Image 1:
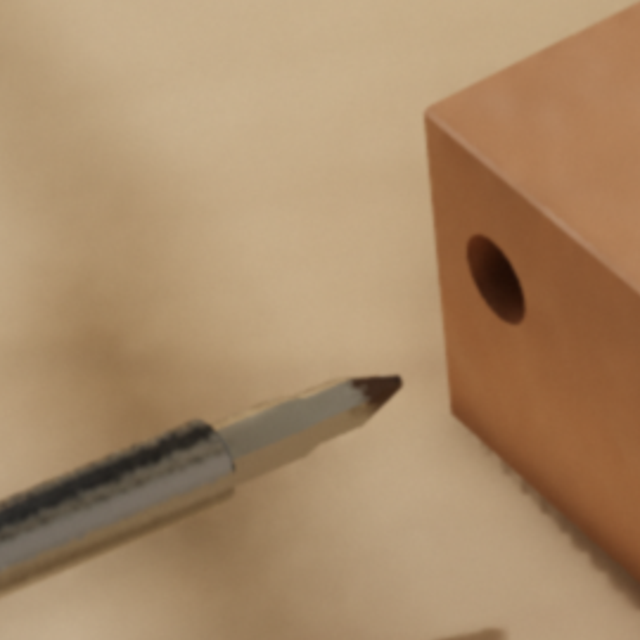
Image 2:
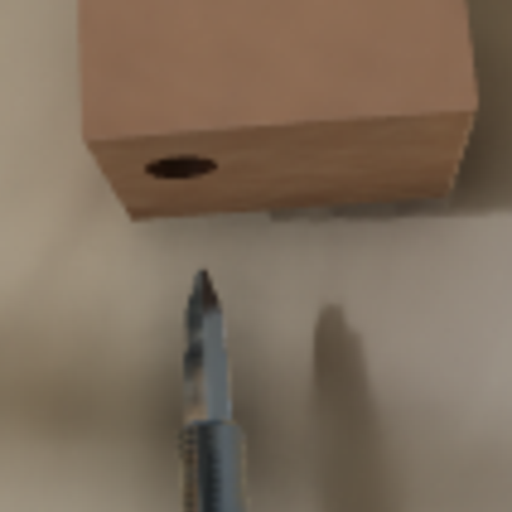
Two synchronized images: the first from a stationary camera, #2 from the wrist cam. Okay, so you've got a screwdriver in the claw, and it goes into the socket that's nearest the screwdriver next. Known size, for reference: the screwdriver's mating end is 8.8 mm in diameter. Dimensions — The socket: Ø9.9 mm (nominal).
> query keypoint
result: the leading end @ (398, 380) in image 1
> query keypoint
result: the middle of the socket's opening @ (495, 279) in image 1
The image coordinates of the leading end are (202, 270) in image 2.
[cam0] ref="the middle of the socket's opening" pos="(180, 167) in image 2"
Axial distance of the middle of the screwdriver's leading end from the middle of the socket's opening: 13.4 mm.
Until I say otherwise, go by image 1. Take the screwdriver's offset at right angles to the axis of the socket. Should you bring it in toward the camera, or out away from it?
In toward the camera
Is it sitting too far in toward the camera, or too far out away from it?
Too far out away from it
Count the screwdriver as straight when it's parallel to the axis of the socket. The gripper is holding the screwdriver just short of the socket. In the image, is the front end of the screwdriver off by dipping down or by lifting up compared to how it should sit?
down
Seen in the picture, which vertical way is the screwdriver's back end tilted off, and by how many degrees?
Up, 4°
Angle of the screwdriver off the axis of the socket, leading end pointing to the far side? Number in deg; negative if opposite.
4
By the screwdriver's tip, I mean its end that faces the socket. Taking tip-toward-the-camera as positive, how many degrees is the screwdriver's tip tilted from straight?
-4 degrees
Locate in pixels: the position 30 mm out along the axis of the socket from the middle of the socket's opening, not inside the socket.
(245, 408)
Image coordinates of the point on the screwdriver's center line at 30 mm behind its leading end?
(142, 489)
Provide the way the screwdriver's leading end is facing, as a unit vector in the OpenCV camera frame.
[0.81, -0.35, 0.47]
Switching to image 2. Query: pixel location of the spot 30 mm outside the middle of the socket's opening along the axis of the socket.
(193, 387)
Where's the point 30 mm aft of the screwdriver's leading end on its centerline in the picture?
(212, 489)
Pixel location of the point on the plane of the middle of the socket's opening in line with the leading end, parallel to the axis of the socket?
(197, 176)
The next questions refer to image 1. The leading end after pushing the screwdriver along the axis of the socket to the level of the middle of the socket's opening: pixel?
(508, 323)
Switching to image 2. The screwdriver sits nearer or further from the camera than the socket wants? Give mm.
Further, 4.4 mm.
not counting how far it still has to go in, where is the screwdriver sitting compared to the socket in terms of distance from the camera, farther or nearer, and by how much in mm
farther, 4.4 mm
